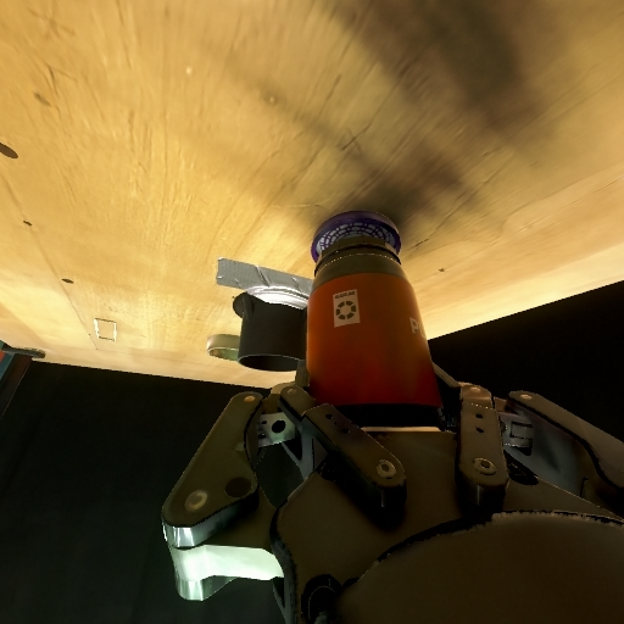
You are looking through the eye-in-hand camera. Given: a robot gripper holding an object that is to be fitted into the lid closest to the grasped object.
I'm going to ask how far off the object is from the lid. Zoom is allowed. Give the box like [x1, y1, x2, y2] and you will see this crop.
[170, 170, 530, 530]
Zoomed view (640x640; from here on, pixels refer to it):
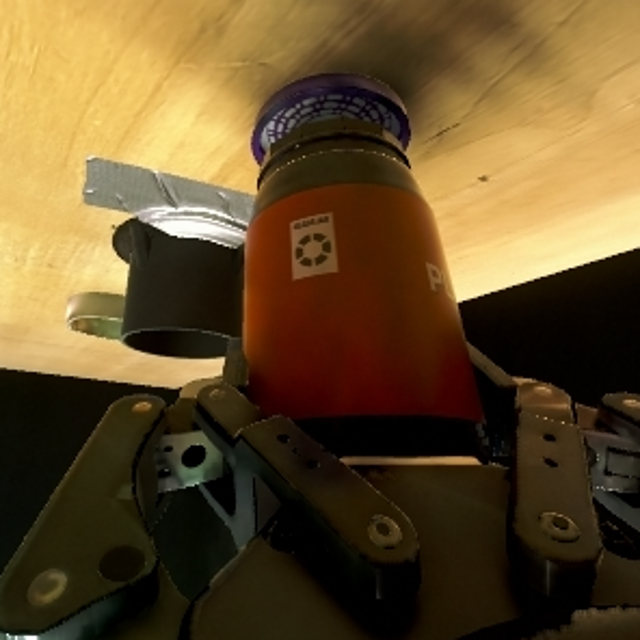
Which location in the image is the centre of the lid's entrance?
x=328, y=146
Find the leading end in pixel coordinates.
x=329, y=168
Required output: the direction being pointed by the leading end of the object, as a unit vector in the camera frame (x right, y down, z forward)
[0.00, -0.88, 0.48]
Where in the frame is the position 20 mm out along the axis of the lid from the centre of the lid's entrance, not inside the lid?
x=330, y=185
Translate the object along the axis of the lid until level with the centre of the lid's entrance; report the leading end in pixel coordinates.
x=328, y=149
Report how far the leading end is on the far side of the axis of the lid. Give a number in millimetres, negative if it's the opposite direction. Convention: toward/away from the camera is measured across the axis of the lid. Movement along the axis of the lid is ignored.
2
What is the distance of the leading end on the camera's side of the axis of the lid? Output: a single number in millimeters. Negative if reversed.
-2
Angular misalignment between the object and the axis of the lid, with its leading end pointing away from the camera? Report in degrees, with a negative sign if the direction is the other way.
2
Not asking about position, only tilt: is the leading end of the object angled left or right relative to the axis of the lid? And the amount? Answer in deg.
2 degrees left
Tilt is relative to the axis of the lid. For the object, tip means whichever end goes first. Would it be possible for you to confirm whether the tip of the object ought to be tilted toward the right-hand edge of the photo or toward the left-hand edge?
It ought to be tilted toward the right-hand edge.
